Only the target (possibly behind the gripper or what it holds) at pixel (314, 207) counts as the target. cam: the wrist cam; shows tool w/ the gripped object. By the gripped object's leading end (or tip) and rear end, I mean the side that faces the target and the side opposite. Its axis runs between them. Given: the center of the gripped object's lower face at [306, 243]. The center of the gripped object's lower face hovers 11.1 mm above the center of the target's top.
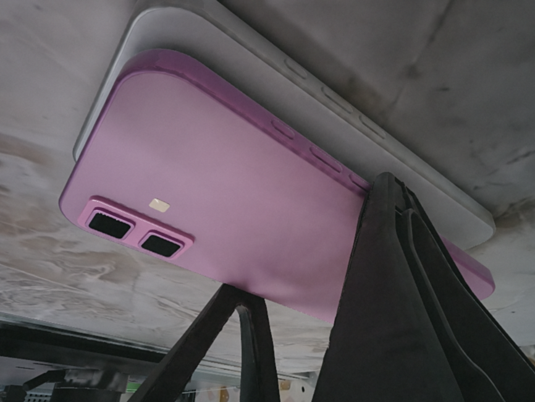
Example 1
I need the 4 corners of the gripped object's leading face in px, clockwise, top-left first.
[145, 19], [502, 276], [364, 323], [58, 200]
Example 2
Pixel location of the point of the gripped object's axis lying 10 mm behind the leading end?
[305, 267]
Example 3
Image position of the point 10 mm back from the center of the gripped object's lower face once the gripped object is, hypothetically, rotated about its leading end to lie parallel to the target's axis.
[306, 268]
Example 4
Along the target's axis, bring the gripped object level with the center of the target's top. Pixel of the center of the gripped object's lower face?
[305, 217]
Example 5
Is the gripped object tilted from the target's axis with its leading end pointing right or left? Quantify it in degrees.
Right, 1°
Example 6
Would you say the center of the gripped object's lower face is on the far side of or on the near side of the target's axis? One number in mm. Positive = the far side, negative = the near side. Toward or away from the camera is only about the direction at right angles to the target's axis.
6.2
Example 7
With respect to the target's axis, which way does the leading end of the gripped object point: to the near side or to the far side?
Far side
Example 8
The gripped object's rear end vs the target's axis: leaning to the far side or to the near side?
Near side
